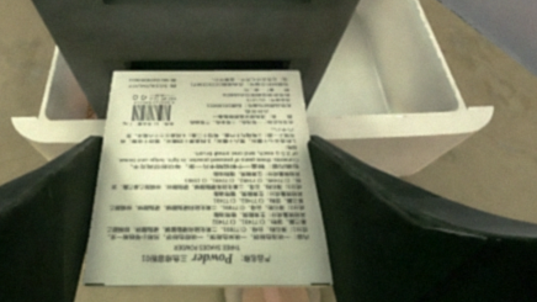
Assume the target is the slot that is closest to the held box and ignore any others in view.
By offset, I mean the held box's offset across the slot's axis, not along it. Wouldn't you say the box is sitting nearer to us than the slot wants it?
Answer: Yes
